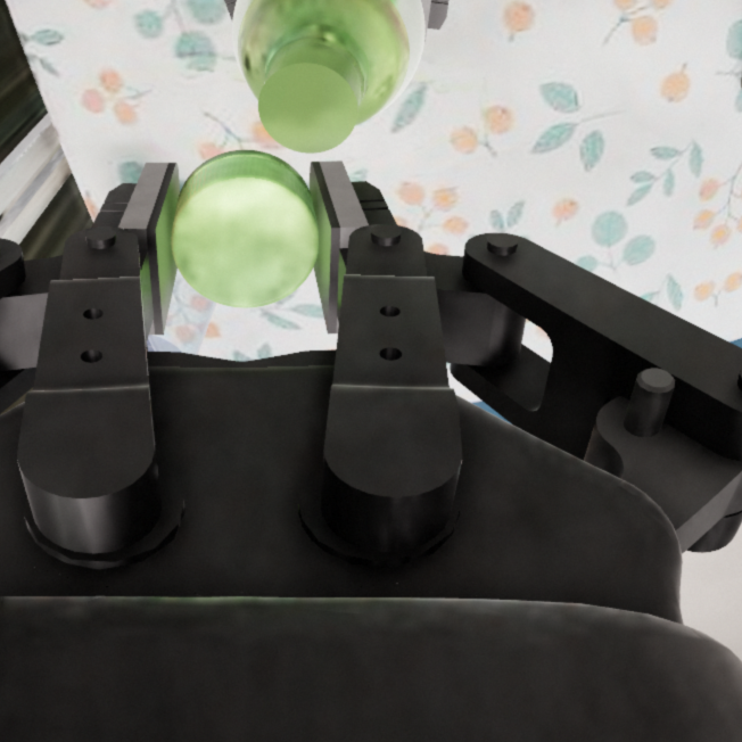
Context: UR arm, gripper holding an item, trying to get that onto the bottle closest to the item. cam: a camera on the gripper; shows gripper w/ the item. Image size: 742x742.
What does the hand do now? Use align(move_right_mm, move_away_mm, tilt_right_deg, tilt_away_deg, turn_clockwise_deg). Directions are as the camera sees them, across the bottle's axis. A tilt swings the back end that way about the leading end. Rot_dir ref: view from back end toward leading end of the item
align(6.3, -13.6, -8, 15, 0)
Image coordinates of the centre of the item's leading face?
(245, 214)
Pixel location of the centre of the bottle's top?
(307, 109)
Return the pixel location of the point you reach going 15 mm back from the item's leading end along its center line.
(245, 242)
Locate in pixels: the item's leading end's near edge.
(262, 151)
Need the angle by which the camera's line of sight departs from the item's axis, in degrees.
22 degrees
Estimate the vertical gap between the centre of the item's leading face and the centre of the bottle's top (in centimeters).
3.16 cm
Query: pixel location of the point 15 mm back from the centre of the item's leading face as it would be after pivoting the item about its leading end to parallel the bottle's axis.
(230, 255)
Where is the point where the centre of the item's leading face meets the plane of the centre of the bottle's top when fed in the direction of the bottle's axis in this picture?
(269, 146)
